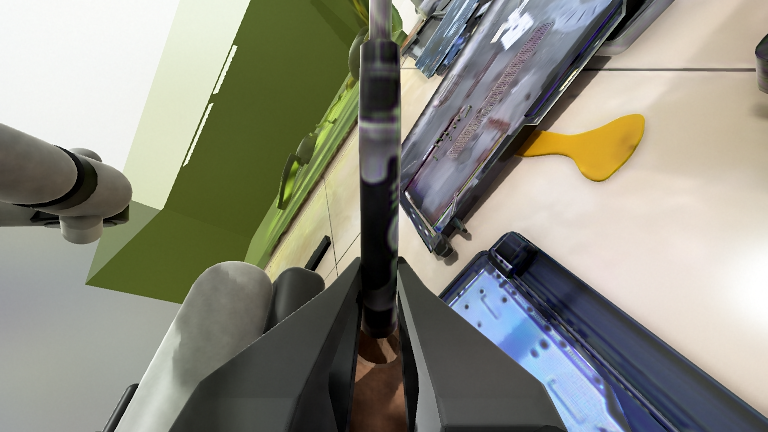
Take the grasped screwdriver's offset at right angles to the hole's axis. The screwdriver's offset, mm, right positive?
-0.9 mm

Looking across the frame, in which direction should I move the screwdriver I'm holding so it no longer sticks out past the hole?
To the right.

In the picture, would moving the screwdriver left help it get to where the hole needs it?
No

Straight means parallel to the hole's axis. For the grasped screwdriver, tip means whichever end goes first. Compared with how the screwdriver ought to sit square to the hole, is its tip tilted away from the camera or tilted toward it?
Away from the camera

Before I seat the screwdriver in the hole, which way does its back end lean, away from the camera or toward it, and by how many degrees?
Toward the camera, by 9 degrees.

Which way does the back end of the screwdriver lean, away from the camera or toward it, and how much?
Toward the camera, 9 degrees.

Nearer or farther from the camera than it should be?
farther

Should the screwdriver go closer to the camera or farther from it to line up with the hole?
Closer

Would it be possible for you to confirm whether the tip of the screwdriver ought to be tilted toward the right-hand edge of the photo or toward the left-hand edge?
It ought to be tilted toward the left-hand edge.
